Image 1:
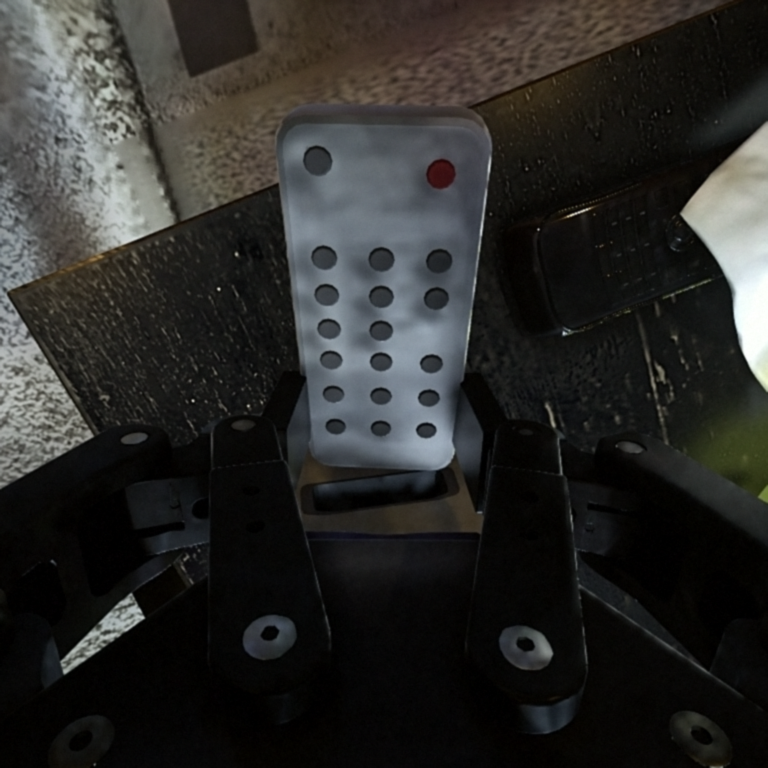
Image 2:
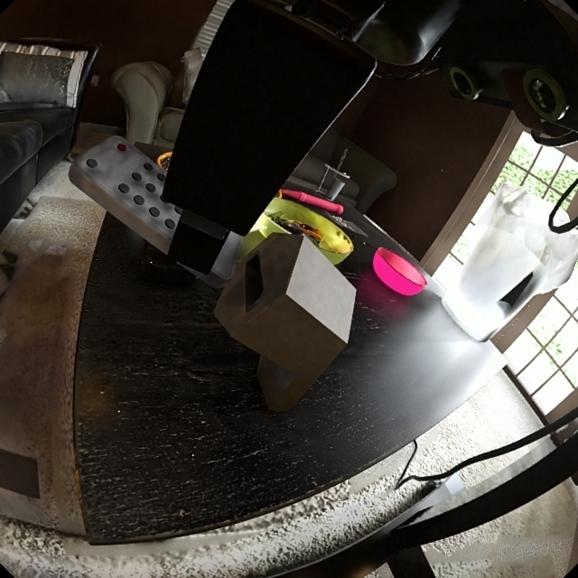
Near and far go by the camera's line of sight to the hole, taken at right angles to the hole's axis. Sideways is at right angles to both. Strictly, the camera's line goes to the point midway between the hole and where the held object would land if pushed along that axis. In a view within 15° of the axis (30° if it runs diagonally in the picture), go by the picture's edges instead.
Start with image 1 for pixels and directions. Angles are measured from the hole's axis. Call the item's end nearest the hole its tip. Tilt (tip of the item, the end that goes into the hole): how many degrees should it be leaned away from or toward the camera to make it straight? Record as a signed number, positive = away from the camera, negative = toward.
2°

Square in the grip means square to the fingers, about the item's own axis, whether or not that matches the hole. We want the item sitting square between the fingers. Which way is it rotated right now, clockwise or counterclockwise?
Right now it's rotated clockwise, by 4°.

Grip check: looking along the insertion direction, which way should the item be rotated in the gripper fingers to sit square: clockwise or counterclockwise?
Counterclockwise

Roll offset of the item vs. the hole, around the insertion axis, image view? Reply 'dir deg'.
cw 13
